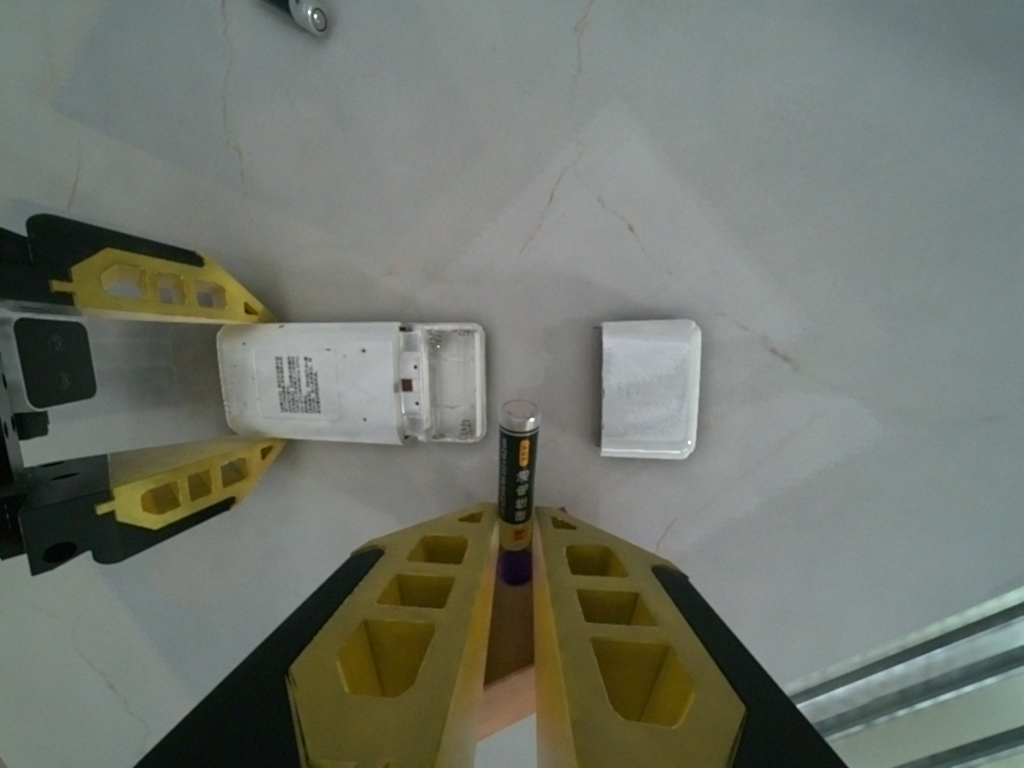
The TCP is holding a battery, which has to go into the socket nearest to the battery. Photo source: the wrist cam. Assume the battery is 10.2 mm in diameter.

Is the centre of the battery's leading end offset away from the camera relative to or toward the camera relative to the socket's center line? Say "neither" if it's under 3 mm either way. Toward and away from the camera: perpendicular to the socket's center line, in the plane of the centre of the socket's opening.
neither

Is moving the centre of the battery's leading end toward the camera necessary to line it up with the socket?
No

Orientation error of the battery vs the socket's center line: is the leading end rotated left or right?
Left

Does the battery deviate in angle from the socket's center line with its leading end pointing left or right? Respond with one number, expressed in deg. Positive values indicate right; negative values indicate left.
-7

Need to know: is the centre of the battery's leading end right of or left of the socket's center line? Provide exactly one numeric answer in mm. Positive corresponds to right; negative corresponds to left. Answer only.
0.2

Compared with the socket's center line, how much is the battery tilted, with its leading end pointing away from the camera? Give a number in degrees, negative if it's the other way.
-4

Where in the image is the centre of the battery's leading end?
[513, 538]

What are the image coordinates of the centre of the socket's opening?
[516, 565]

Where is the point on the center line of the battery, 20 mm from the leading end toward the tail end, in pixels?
[516, 486]

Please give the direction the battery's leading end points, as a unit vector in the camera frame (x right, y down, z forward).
[-0.03, 0.92, 0.40]

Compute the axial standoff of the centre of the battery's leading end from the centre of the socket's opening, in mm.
16.3

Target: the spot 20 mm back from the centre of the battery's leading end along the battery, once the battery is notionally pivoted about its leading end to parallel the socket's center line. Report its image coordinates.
[508, 491]

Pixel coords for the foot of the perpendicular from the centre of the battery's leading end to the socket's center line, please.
[512, 533]

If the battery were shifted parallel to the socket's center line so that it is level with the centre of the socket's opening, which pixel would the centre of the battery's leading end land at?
[517, 571]

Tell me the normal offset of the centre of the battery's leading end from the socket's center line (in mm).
1.8
